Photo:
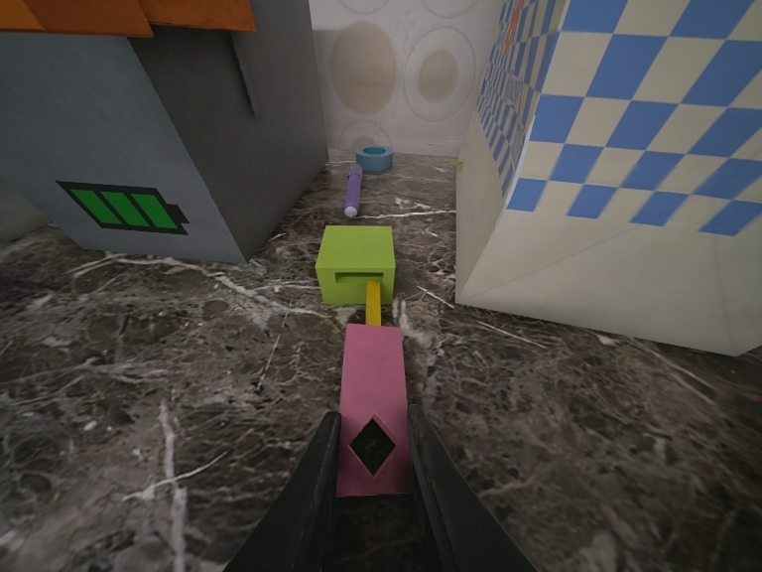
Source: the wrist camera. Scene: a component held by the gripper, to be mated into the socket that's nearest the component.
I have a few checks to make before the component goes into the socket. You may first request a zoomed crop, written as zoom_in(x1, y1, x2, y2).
zoom_in(190, 210, 490, 510)
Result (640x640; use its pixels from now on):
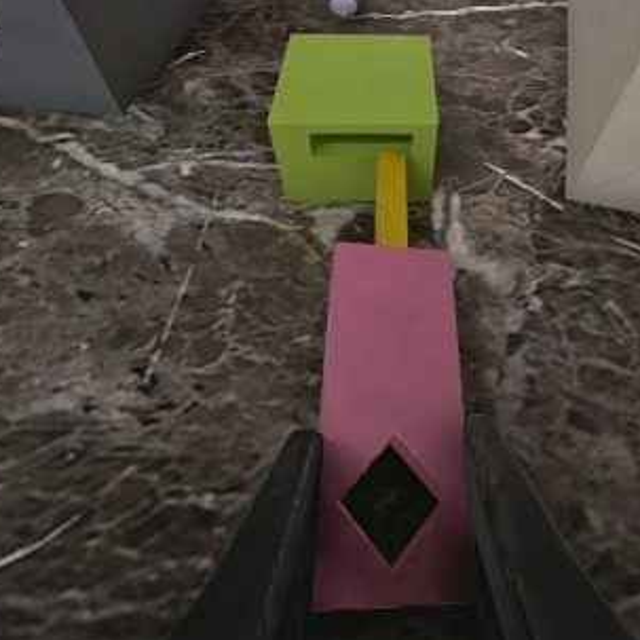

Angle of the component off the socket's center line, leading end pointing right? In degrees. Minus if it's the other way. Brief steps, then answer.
Leading end at x=390, y=154
50 mm back along its center line: x=391, y=331
If it were straight, that would be at x=390, y=321
The difference has a component of 2.0 px right
At about 4.6 px/mm, that's 2.0 / 4.6 = 0.4 mm
Its back end leans asin(0.4 / 50) = 0° that way
Answer: 0

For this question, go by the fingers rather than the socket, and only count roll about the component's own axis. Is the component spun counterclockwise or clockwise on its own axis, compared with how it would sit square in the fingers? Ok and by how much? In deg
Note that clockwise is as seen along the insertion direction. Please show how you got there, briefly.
Across its leading end, its midline runs from x=380, y=152 to x=400, y=155
Square in the fingers, that would run from x=380, y=154 to x=401, y=153
So it's rolled about 12° clockwise
Answer: 12° clockwise

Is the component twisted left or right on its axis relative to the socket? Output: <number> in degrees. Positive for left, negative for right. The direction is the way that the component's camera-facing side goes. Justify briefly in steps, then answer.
Across its leading end, its midline runs from x=380, y=152 to x=400, y=155
Matched to the socket, that would run from x=380, y=154 to x=401, y=154
So it's rolled about 11° right
Answer: -11

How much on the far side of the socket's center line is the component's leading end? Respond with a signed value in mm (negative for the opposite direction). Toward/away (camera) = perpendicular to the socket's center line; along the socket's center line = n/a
2.3

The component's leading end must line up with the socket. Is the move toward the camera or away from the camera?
toward

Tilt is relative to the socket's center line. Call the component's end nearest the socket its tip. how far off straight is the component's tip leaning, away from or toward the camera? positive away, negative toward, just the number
-6°

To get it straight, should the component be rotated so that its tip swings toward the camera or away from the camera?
Away from the camera
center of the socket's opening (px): x=362, y=145
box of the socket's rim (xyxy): [308, 133, 413, 156]
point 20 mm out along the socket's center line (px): x=358, y=200
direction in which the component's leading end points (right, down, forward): [-0.02, -0.80, 0.61]

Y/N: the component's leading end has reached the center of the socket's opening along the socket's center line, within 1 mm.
yes
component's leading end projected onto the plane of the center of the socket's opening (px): x=390, y=151
